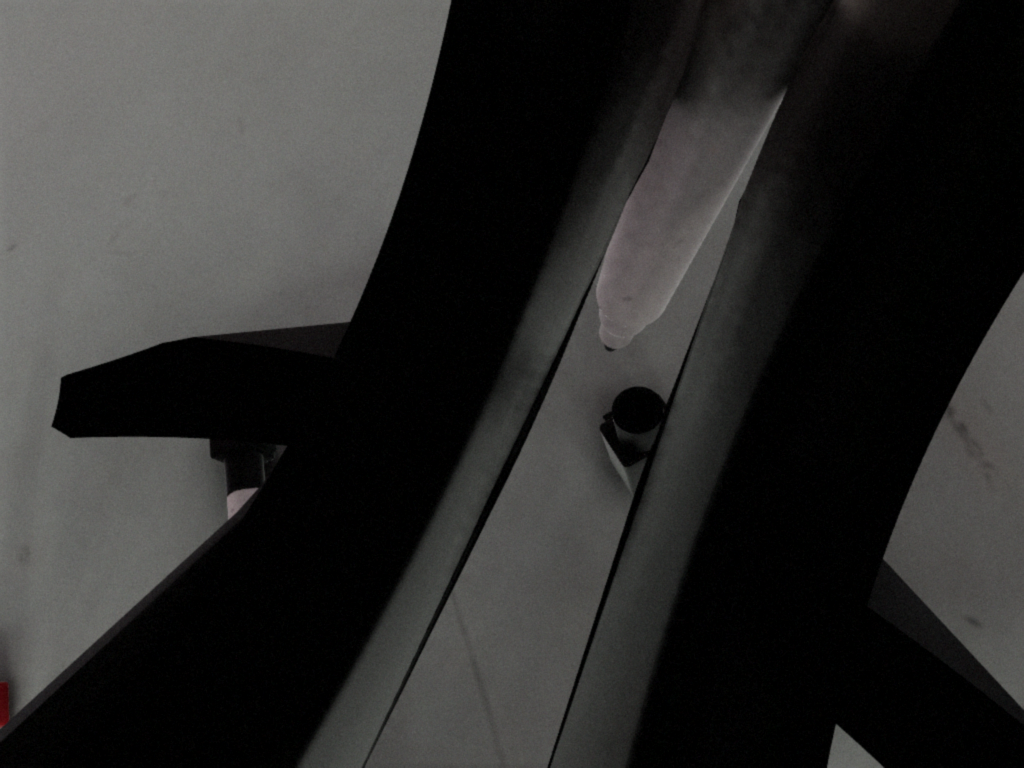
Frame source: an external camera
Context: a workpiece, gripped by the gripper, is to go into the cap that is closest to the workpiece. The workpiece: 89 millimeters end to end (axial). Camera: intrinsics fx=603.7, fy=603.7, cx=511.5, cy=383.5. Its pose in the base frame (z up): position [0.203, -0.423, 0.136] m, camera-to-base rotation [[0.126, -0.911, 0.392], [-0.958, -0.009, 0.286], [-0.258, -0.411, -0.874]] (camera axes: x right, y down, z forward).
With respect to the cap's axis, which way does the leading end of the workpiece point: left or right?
left
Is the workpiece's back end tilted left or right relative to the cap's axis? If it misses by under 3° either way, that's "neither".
right
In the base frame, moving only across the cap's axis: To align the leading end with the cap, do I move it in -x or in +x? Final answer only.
-x
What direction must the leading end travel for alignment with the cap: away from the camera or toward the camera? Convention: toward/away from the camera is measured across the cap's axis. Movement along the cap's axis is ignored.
toward
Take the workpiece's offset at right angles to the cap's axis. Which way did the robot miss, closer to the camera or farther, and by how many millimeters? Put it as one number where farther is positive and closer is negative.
+3.9 mm
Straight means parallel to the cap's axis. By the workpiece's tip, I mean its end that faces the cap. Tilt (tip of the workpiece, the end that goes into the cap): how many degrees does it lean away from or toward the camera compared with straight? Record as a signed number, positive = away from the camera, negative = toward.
9°
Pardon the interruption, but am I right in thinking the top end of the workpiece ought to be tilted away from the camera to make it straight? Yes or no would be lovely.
Yes
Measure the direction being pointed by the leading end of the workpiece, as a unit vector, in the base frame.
[0.09, 0.27, -0.96]
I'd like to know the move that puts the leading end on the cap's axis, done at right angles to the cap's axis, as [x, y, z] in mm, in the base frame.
[-3.2, -3.0, 0.0]
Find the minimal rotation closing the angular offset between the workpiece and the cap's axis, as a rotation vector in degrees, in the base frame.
[-15, 5, 0]
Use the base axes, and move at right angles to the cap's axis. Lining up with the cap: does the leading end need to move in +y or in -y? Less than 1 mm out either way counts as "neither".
-y
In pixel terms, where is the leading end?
[610, 346]
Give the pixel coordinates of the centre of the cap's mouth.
[637, 409]
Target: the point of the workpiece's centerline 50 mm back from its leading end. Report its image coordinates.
[706, 112]
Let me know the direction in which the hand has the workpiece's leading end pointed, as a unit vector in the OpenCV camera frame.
[0.00, 0.31, 0.95]
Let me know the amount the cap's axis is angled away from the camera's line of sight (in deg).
22°
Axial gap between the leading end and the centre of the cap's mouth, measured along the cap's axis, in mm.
18.0 mm
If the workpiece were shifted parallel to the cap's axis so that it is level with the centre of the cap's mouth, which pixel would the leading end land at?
[621, 392]
